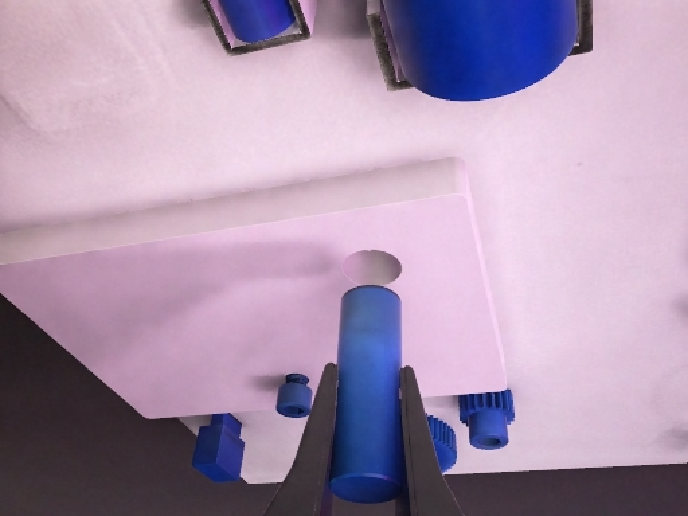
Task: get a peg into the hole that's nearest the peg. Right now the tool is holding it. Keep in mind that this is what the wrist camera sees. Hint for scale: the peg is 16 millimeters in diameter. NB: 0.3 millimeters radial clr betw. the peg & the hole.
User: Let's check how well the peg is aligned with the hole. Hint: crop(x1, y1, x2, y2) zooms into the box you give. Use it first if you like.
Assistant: crop(160, 146, 530, 516)
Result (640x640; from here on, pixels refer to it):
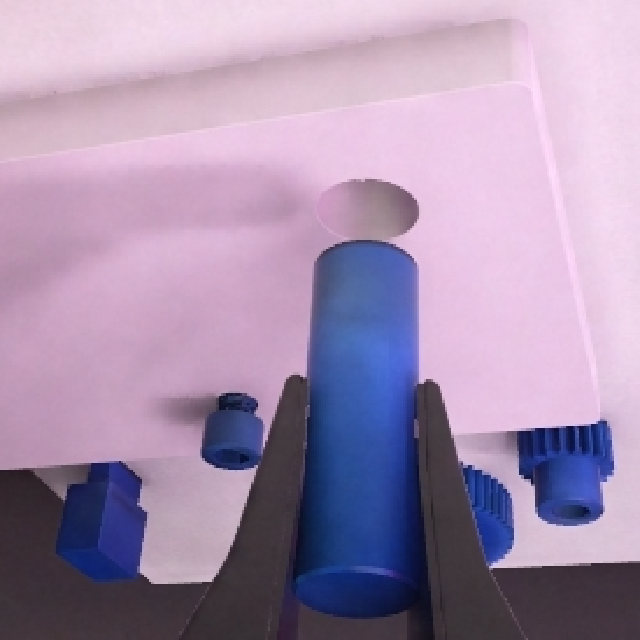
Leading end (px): (365, 269)
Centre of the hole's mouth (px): (367, 212)
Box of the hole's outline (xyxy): [317, 180, 418, 242]
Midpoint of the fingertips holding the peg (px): (366, 404)
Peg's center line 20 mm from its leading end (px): (362, 384)
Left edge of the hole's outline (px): (316, 209)
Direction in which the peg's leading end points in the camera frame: [0.05, -0.76, 0.65]
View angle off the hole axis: 52°
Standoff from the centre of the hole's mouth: 17 mm
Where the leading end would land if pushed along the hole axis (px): (369, 184)
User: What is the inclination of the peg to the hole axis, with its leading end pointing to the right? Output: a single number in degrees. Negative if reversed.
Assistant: -1
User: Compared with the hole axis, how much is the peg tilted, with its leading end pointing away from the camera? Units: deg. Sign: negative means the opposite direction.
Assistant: 2
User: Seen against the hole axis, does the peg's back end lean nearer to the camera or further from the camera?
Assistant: Nearer
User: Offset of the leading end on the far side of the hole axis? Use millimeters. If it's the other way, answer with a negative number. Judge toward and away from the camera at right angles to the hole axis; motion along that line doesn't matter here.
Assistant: -7
